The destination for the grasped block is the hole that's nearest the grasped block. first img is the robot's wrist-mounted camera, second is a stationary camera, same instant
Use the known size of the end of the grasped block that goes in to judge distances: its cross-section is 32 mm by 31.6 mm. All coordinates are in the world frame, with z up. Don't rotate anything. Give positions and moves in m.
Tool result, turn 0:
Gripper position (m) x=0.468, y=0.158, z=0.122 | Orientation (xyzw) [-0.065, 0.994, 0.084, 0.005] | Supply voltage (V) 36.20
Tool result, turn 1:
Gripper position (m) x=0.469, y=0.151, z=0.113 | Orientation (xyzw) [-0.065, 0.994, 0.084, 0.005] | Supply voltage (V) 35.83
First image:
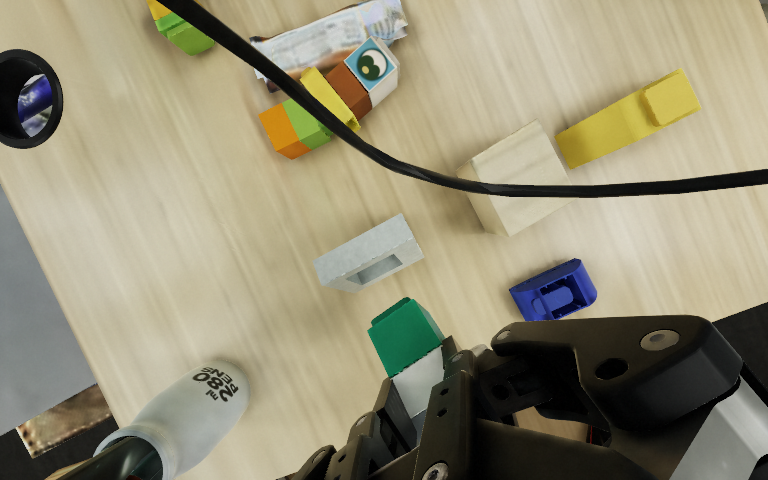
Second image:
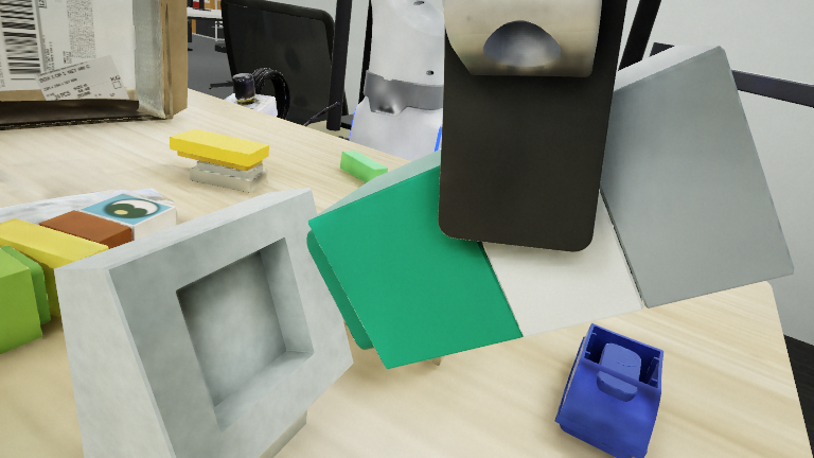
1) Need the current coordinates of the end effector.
x=0.469, y=0.151, z=0.113
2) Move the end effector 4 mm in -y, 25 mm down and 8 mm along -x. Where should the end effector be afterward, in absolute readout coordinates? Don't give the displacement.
x=0.461, y=0.147, z=0.088
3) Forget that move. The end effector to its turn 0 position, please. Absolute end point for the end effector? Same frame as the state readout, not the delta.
x=0.468, y=0.158, z=0.122
